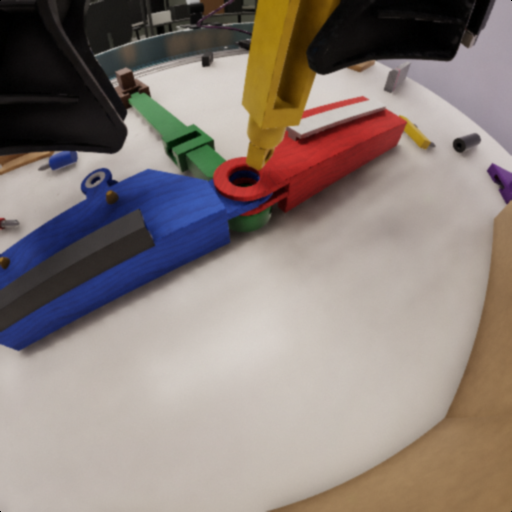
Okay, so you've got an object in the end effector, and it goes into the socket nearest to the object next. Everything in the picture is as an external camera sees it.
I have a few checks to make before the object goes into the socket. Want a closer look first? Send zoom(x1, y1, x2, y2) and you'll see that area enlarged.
zoom(170, 20, 360, 210)
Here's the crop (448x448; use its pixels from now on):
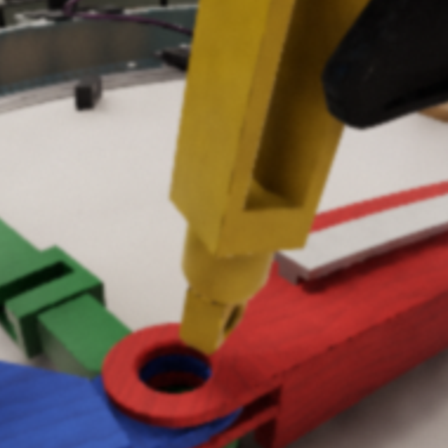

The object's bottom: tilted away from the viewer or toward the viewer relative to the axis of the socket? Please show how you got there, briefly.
If it were straight, the object would be seen about 52° from end-on
It's seen about 48° from end-on
Its tail end leans 52 - 48 = 4° toward the viewer, so its bottom points away from the viewer
Answer: away

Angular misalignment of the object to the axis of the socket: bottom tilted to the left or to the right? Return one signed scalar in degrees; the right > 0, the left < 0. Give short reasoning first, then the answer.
Bottom at (209, 336)
50 mm back along its center line: (254, 138)
If it were straight, that would be at (216, 128)
The difference has a component of 36.7 px to the right
At about 5.71 px/mm, that's 36.7 / 5.71 = 6.4 mm
Its tail end leans asin(6.4 / 50) = 7° that way, so its bottom points to the left
Answer: -7

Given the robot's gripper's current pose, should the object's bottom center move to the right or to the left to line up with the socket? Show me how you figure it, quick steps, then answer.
Bottom at (209, 336), socket at (174, 365)
Gap along the axis ≈ 10.3 mm
Pushed straight in, it lands at (208, 369)
Its miss has a component of 33.9 px to the right
Scale that way ≈ 4.14 px/mm
Offset = 33.9 / 4.14 = 8.2 mm
Answer: left

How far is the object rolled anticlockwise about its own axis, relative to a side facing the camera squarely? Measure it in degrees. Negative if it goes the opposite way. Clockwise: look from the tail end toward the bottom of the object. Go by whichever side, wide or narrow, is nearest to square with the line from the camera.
-19

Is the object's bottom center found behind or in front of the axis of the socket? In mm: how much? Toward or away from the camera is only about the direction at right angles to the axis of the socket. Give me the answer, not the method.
1.4 mm in front

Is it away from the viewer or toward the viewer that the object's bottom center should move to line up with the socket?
away
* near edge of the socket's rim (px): (173, 392)
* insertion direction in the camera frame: [-0.02, 0.51, 0.86]
